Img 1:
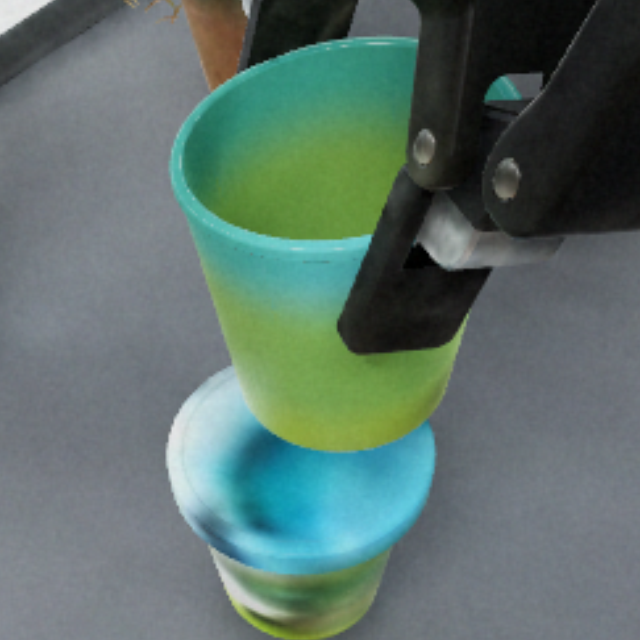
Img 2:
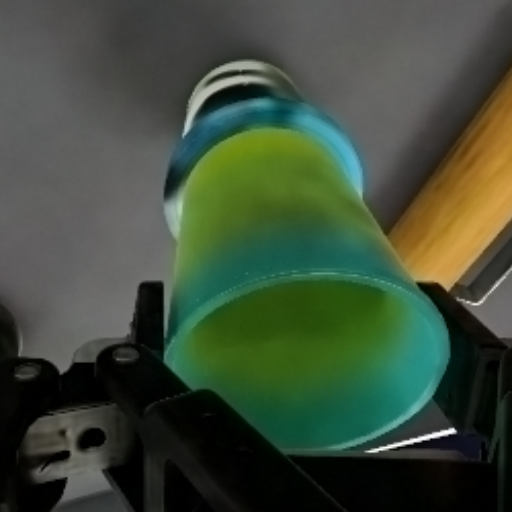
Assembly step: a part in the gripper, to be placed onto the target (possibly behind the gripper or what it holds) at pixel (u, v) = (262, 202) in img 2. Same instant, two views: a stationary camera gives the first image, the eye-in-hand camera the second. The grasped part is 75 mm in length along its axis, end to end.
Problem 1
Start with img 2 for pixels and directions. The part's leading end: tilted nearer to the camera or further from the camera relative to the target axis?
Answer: nearer
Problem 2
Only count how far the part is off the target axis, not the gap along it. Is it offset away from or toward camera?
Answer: Toward
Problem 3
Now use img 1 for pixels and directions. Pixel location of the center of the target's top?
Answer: [295, 443]
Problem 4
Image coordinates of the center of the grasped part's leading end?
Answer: [340, 376]
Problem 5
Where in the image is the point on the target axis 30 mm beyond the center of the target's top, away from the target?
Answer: [293, 372]
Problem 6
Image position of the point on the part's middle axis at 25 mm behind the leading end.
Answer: [339, 310]
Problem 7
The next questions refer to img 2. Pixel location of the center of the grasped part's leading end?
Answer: [262, 196]
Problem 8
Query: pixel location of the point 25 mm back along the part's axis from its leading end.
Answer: [272, 243]
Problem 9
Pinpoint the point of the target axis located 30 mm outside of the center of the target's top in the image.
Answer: [273, 252]
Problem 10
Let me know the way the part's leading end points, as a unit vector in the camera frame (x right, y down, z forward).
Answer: [0.02, -0.64, 0.77]
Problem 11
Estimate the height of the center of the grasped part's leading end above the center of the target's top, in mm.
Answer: 18.1
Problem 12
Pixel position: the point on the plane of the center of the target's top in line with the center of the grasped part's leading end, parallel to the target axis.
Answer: [255, 168]
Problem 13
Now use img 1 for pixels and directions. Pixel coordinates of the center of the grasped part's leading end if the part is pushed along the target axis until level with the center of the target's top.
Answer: [338, 418]
